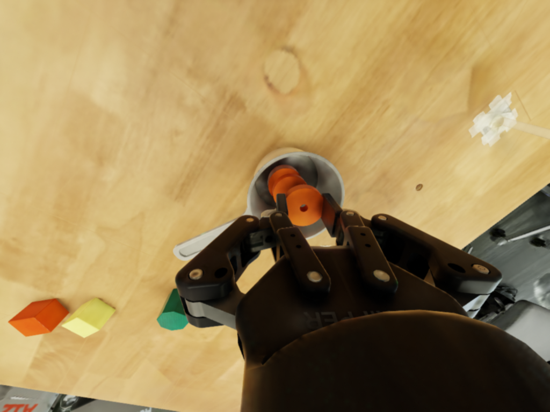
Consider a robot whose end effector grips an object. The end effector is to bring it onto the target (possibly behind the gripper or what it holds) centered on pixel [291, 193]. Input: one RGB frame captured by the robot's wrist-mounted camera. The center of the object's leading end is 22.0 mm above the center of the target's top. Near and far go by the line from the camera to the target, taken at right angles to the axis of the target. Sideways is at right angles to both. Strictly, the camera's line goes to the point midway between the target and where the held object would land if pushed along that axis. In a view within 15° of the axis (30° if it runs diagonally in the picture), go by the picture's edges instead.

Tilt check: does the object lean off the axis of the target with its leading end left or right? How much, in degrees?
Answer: 3° right
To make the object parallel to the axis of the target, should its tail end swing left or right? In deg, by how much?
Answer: 3° right
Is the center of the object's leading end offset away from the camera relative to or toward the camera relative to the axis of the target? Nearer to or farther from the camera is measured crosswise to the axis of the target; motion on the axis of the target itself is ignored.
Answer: Away
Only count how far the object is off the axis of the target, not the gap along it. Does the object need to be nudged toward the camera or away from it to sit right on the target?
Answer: Toward it
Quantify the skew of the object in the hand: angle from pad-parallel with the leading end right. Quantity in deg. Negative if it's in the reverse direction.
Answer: 0
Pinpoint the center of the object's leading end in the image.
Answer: (302, 203)
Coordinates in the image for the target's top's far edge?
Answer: (298, 208)
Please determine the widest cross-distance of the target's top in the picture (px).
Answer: 36
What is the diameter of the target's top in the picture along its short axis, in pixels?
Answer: 33
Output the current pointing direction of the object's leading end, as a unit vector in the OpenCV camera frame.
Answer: [-0.03, -0.43, 0.90]
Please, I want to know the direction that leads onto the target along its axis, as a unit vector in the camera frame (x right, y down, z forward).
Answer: [-0.10, -0.43, 0.90]
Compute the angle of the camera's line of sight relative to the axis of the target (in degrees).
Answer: 24
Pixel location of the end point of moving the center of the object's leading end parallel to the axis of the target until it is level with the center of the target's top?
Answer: (297, 194)
